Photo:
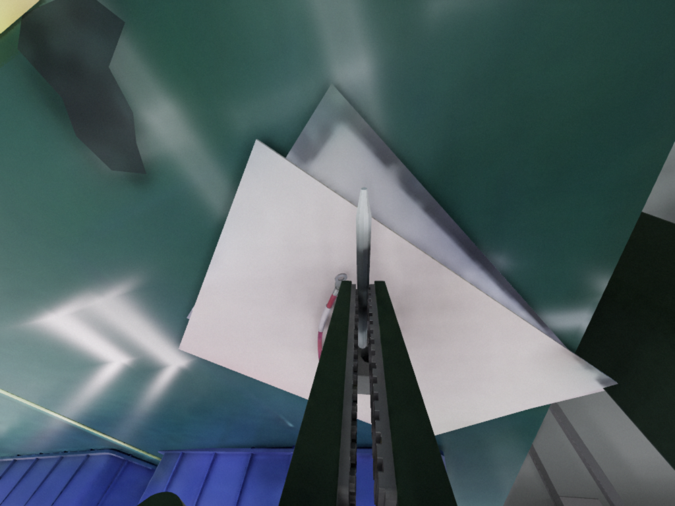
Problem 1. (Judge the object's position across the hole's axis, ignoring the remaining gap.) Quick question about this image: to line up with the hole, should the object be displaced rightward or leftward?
It should be displaced rightward.

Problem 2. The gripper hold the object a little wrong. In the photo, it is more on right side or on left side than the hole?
Left side

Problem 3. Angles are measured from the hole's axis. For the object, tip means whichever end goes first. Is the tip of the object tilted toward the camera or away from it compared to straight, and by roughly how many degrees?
Away from the camera, 7.3°
